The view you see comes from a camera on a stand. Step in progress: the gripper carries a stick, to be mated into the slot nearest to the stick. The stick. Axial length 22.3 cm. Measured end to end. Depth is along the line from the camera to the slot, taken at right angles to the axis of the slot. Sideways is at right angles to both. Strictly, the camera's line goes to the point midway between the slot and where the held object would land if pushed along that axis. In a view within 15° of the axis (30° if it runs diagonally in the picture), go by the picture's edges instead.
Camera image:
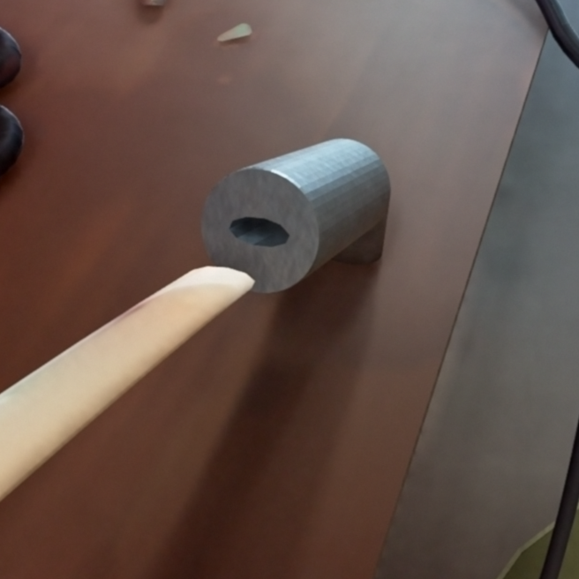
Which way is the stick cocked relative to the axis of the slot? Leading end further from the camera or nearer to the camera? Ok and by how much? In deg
Nearer, 3 degrees
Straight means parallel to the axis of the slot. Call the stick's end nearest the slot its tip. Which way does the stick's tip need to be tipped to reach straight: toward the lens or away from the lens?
Away from the lens, by 3°.
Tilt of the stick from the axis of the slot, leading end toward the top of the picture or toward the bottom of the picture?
Up
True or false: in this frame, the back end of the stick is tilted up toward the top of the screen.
False
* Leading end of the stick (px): (224, 277)
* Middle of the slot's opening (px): (258, 231)
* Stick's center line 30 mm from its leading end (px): (97, 365)
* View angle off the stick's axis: 34 degrees
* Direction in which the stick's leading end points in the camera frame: [0.27, -0.26, 0.93]
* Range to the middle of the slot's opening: 13.4 cm
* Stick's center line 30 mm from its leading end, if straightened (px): (101, 350)
